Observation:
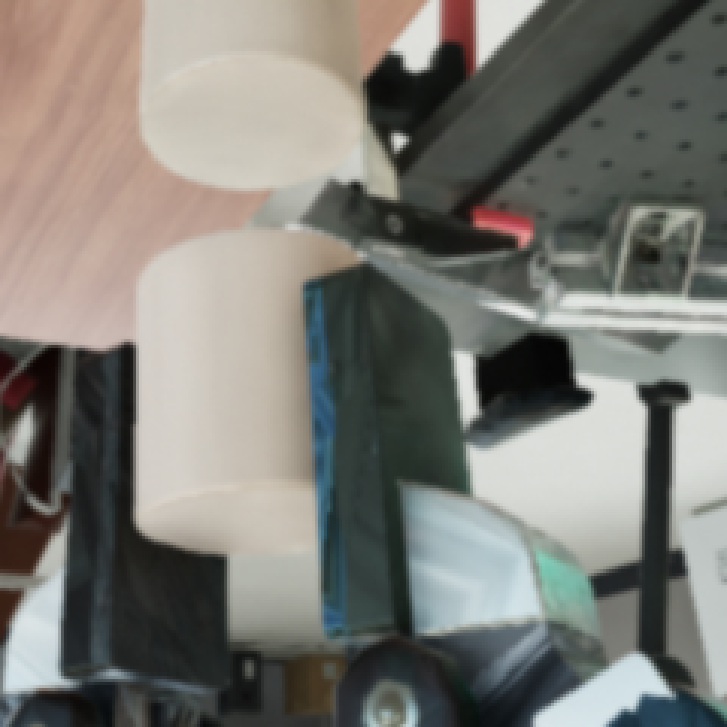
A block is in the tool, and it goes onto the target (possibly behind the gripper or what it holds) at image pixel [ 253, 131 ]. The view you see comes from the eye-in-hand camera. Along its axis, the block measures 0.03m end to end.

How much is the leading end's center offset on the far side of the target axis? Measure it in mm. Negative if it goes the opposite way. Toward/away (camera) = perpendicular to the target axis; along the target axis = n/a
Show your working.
Leading end at (254, 284), target at (253, 131)
Gap along the axis ≈ 18.0 mm
Pushed straight on, it lands at (251, 162)
Its miss has a component of 31.2 px farther from the camera
Scale that way ≈ 4.45 px/mm
Offset = 31.2 / 4.45 = 7.0 mm
Final answer: 7.0

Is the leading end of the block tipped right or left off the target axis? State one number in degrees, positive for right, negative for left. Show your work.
Leading end at (254, 284)
20 mm back along its center line: (261, 441)
If it were straight, that would be at (257, 441)
The difference has a component of 4.1 px right
At about 8.82 px/mm, that's 4.1 / 8.82 = 0.5 mm
Its rear end leans asin(0.5 / 20) = 1° that way, so its leading end points left
Final answer: -1

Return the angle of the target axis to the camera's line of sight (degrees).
55°
